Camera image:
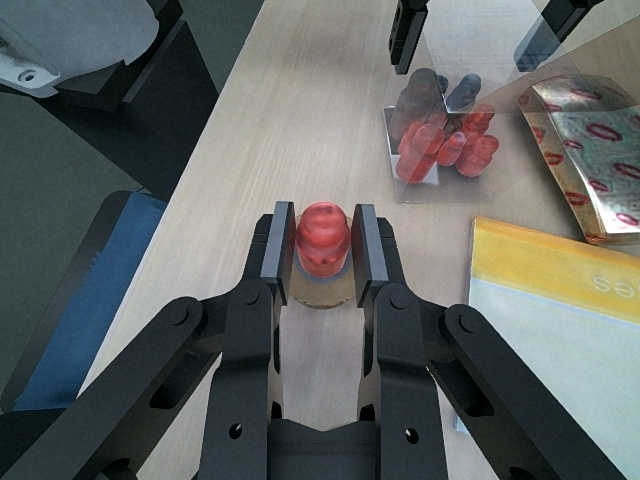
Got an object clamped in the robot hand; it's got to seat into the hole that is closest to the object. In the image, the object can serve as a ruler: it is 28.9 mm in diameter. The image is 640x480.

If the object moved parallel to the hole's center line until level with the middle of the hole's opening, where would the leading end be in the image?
(322, 256)
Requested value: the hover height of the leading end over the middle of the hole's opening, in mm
2.6 mm
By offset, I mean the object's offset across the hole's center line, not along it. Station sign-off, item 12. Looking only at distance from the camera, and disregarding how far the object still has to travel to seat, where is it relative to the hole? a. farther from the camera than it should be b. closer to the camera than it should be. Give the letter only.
b
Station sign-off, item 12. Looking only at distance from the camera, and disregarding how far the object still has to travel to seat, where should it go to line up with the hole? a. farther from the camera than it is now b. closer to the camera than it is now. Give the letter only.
a
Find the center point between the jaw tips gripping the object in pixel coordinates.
(323, 228)
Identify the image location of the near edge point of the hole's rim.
(321, 278)
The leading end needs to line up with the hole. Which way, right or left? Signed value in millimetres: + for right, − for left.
0.1
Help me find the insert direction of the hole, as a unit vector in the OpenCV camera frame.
[0.00, 0.35, 0.94]
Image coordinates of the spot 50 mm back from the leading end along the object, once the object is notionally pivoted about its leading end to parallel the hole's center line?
(323, 222)
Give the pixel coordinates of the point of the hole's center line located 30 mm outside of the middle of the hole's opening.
(322, 237)
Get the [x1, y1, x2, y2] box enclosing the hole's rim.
[298, 231, 346, 277]
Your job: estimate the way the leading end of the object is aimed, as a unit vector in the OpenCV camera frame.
[0.00, 0.35, 0.94]
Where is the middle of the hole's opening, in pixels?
(322, 254)
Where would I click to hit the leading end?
(322, 255)
